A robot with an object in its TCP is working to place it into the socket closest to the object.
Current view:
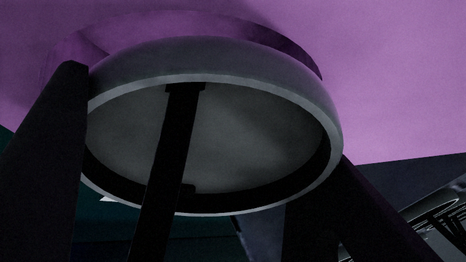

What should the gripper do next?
Swing the object's rear end 8° further from the camera, pivoting on its leading end. Shift the object 3.6 mm to the left and 3.3 mm further from the camera. Then slide it straight in.
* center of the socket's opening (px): (185, 103)
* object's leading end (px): (204, 121)
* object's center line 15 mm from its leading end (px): (202, 194)
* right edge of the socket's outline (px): (318, 105)
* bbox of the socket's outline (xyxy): [38, 10, 322, 156]
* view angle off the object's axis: 55°
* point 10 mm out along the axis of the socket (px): (184, 150)
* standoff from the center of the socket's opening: 5.6 mm
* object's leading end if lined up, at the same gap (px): (184, 129)
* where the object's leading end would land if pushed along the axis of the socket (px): (204, 95)
